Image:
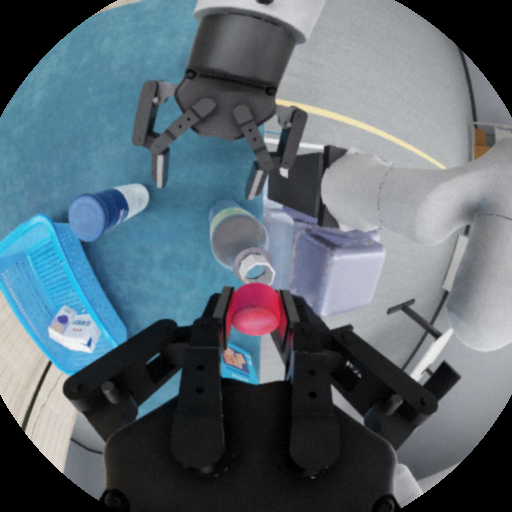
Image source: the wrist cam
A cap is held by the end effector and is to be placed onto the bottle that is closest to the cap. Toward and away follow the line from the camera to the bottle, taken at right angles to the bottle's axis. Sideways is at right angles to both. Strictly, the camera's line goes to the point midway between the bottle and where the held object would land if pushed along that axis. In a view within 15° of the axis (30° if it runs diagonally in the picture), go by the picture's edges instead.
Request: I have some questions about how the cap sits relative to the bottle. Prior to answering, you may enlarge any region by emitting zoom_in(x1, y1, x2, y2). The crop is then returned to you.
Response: zoom_in(190, 260, 300, 370)
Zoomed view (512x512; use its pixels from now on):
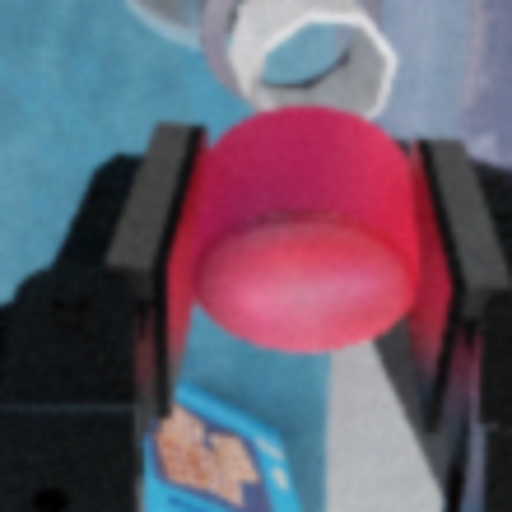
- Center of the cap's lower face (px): [305, 186]
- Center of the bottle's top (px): [323, 80]
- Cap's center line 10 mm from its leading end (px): [305, 238]
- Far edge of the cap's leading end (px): [342, 251]
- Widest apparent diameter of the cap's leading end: 210 px
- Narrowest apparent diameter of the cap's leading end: 149 px
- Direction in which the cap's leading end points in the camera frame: [0.01, -0.53, 0.85]
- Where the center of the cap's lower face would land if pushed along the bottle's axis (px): [278, 123]
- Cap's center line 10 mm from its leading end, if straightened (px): [324, 228]
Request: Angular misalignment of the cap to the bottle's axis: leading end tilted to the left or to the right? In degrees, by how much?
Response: 17 degrees right
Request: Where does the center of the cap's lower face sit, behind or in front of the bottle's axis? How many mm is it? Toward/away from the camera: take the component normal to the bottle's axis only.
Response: 3.5 mm behind
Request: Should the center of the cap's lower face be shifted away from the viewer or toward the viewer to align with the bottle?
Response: Toward
